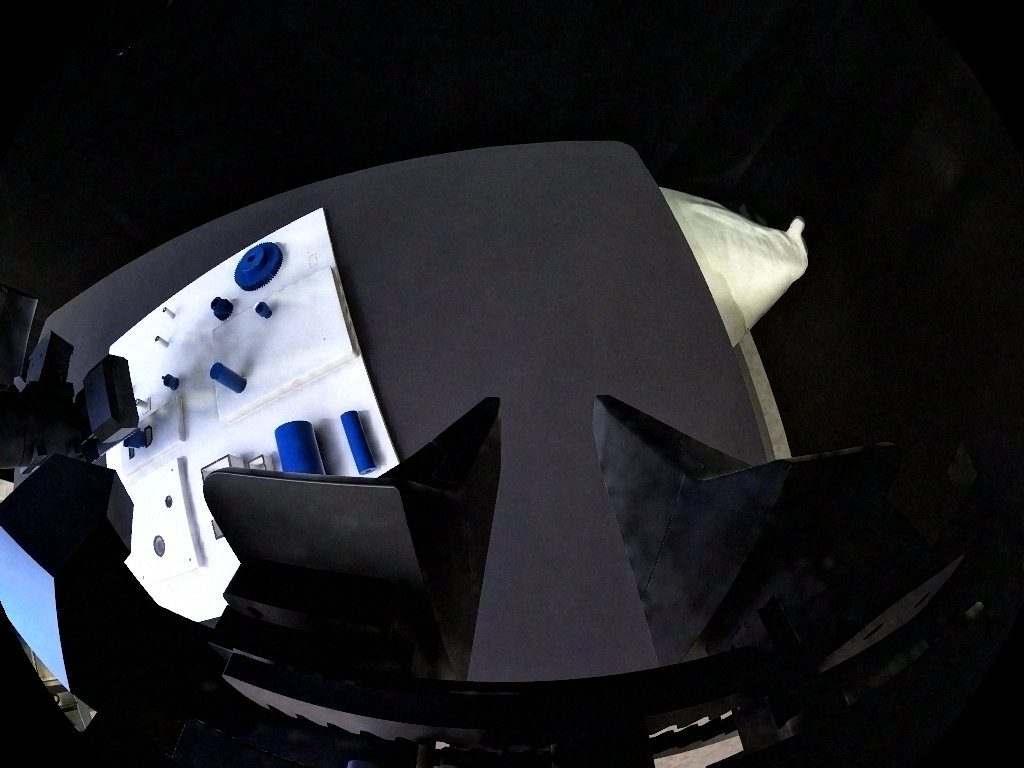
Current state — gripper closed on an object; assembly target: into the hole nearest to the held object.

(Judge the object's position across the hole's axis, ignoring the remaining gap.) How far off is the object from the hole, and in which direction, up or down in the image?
5.7 mm down

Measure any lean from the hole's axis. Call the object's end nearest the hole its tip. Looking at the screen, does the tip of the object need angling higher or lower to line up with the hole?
Lower
